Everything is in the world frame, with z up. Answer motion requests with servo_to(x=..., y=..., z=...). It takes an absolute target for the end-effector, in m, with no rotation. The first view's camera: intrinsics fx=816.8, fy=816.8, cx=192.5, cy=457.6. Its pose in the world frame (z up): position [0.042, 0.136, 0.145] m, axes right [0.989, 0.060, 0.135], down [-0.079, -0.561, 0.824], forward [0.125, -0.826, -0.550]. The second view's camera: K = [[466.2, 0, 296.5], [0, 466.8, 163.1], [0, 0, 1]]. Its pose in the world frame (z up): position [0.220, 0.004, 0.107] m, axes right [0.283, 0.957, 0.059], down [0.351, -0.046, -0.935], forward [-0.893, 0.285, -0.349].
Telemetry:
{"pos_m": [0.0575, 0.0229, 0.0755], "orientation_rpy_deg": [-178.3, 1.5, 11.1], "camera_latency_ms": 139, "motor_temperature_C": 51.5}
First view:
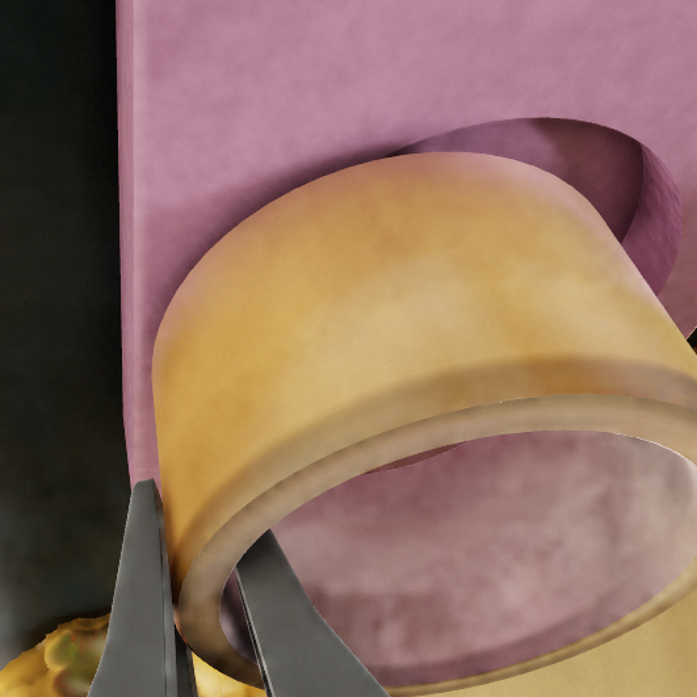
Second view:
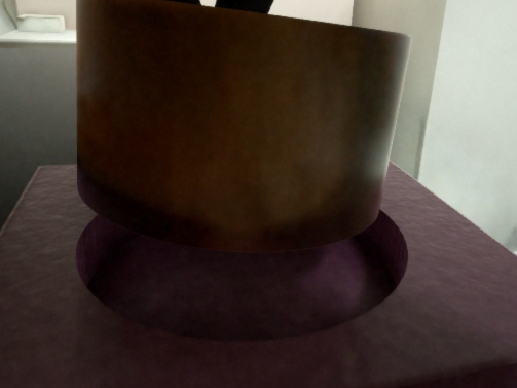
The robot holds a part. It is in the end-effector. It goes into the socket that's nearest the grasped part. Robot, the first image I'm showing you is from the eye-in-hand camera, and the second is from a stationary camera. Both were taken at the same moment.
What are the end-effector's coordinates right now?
[0.0575, 0.0229, 0.0755]

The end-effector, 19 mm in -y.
servo_to(x=0.0575, y=0.0039, z=0.0755)

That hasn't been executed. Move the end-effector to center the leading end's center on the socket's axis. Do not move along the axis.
servo_to(x=0.0716, y=0.0241, z=0.0755)
